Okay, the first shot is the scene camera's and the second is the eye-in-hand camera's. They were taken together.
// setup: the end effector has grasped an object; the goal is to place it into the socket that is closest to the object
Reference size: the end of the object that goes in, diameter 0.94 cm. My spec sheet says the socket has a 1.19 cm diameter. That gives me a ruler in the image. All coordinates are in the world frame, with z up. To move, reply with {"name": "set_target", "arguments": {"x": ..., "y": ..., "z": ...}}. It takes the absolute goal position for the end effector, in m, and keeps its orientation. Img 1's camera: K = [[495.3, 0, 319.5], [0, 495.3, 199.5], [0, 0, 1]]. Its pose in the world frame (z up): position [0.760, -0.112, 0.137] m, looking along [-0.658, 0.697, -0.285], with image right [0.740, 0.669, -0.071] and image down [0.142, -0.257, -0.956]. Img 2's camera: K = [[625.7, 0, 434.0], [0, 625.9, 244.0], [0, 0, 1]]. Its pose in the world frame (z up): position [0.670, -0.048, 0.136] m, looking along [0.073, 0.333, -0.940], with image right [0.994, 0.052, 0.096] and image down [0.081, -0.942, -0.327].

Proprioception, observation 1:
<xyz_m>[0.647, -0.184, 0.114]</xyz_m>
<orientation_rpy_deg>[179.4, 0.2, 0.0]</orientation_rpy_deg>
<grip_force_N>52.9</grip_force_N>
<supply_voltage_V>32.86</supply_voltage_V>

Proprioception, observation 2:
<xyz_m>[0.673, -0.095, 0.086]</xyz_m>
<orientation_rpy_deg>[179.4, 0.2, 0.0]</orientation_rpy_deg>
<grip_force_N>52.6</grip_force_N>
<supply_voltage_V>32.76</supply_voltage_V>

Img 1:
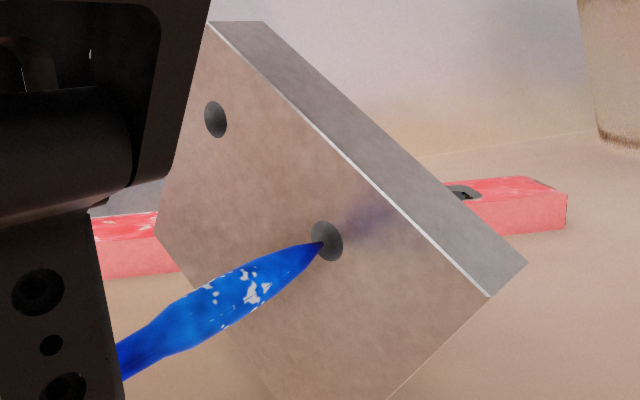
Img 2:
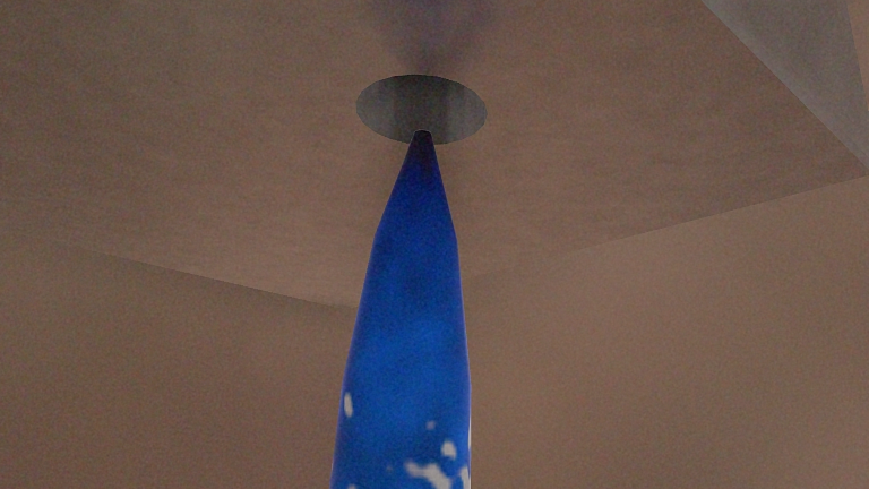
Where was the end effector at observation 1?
[0.647, -0.184, 0.114]
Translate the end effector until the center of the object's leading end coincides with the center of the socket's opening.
{"name": "set_target", "arguments": {"x": 0.673, "y": -0.093, "z": 0.086}}
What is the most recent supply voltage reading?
32.76 V
